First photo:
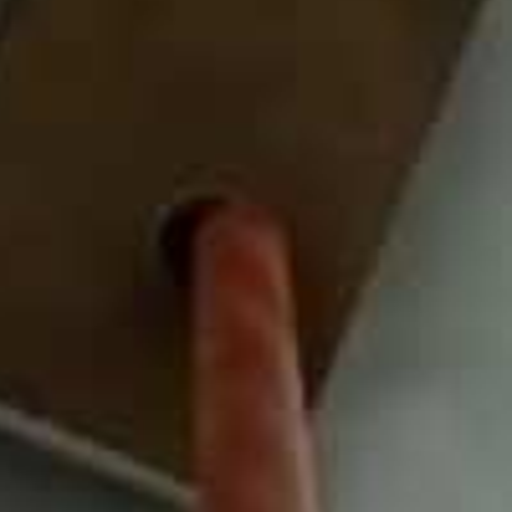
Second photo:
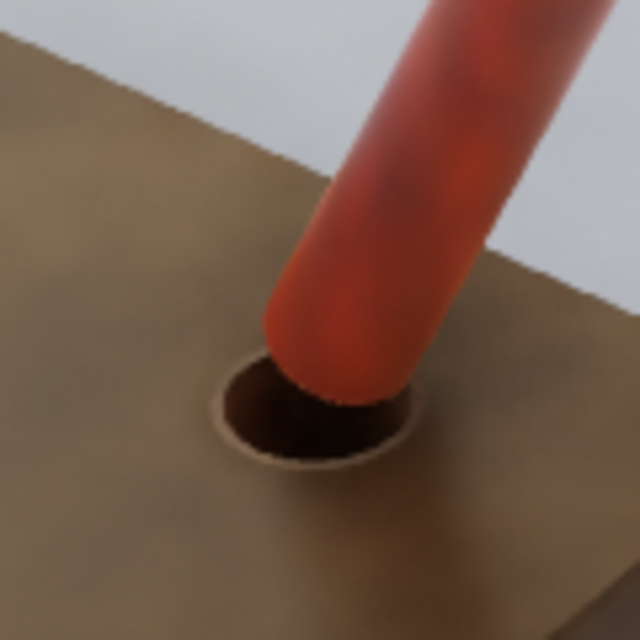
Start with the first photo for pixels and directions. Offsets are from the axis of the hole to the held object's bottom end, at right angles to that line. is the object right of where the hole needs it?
yes
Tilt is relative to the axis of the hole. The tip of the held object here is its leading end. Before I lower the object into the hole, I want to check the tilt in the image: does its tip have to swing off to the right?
No
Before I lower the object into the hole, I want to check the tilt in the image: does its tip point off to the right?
Yes
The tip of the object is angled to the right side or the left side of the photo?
It is angled to the right side.
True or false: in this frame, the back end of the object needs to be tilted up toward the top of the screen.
True
